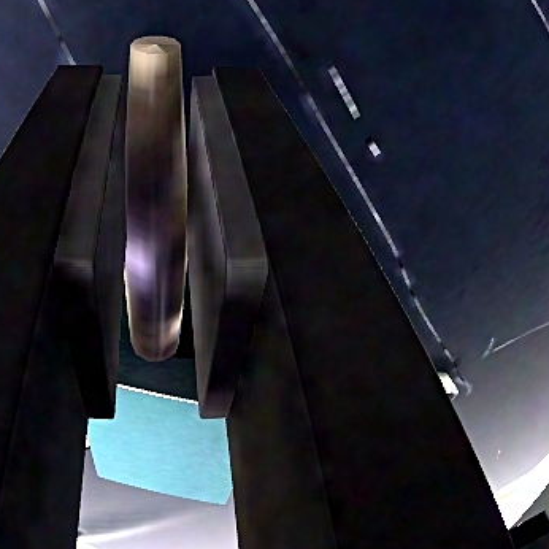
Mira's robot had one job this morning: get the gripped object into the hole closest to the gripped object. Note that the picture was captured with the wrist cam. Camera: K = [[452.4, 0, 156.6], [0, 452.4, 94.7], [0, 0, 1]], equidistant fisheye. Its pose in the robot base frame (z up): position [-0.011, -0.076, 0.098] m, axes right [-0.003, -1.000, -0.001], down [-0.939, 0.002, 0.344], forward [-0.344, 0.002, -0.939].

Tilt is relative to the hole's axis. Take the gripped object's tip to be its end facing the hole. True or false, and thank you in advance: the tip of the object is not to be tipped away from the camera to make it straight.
True
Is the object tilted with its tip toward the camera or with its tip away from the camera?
It's tilted 8° with its tip away from the camera.
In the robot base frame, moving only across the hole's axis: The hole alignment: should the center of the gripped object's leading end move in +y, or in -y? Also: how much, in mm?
-y, 6.7 mm
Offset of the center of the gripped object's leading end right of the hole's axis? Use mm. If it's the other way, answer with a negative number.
-6.6
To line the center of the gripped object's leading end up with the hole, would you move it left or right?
Right
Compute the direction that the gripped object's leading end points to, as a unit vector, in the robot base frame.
[-0.99, 0.01, -0.14]
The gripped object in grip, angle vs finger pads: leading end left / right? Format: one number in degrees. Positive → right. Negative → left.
0
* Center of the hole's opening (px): [184, 336]
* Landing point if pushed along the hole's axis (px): [155, 345]
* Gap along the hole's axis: 1.3 mm
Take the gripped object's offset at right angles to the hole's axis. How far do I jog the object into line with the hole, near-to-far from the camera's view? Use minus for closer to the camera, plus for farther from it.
+2.8 mm
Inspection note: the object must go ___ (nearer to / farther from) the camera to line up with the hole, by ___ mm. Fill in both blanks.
Farther from, 2.8 mm
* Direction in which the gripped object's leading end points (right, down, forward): [0.00, 0.88, 0.47]
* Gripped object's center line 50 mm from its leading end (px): [155, 166]
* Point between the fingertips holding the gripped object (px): [157, 154]
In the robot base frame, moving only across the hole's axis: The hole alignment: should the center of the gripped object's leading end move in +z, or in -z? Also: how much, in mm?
-z, 2.5 mm
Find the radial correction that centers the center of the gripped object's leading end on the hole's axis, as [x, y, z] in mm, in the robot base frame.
[0.0, -6.7, -2.5]
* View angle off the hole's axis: 39°
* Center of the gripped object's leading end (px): [155, 341]
